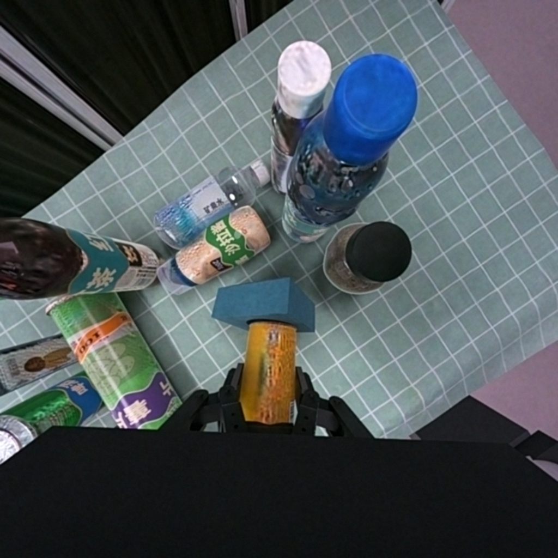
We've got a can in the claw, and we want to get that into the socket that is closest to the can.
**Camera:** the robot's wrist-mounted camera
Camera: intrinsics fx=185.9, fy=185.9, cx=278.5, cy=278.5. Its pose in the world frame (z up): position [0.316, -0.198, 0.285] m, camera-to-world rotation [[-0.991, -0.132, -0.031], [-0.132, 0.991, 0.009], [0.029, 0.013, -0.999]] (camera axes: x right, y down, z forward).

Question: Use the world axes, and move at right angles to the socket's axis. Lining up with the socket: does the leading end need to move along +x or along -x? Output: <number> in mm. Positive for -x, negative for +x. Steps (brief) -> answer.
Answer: Move right ≈ -3.1 mm, along [-1.00, -0.03, 0.02]
Move farther from the camera ≈ 0.5 mm, along [-0.03, 0.45, -0.89]
x: -3.1 × -1.0 + 0.5 × -0.03 = 3.1 mm
Final answer: -3.1
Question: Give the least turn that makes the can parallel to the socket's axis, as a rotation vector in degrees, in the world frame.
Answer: [1, 1, -1]
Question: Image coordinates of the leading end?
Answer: [273, 326]
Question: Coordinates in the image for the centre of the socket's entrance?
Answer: [270, 325]
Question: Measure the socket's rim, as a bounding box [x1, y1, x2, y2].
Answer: [246, 318, 294, 330]
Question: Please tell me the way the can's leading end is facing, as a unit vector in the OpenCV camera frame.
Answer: [0.07, -0.90, 0.43]
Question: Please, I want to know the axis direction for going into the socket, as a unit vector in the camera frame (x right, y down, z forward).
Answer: [0.09, -0.89, 0.44]
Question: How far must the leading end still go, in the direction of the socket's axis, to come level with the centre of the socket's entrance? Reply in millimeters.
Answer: 1.4 mm
